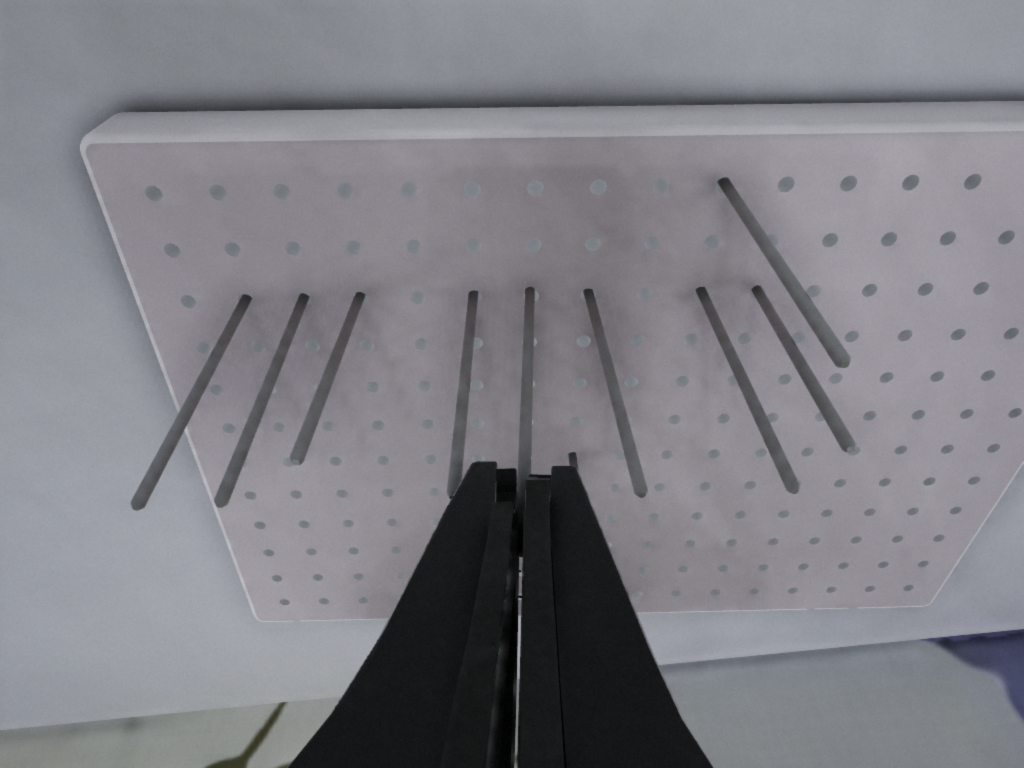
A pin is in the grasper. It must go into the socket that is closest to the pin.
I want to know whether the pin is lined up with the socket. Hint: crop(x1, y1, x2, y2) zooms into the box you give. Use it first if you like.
crop(400, 240, 570, 410)
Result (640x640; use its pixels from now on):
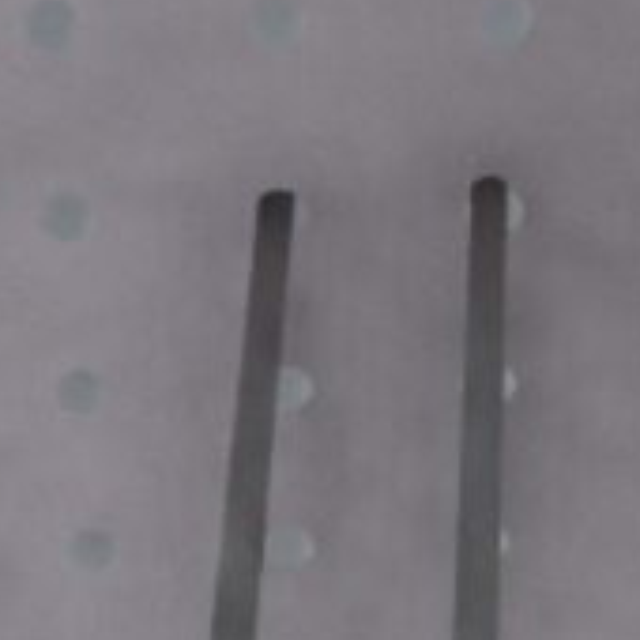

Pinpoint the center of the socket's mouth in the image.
(494, 210)

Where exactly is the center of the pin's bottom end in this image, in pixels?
(489, 184)

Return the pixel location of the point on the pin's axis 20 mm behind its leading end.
(481, 449)

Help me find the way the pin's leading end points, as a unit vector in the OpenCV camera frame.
[0.04, -0.63, 0.77]

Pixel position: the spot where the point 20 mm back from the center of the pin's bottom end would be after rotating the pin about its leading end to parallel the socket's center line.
(511, 440)

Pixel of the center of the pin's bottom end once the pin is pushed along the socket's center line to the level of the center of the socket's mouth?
(489, 180)

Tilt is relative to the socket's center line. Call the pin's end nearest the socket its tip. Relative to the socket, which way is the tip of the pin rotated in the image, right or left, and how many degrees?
Right, 3 degrees

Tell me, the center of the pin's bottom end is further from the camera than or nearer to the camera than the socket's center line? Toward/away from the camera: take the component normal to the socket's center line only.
Nearer

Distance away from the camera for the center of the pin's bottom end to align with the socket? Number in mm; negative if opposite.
1.6
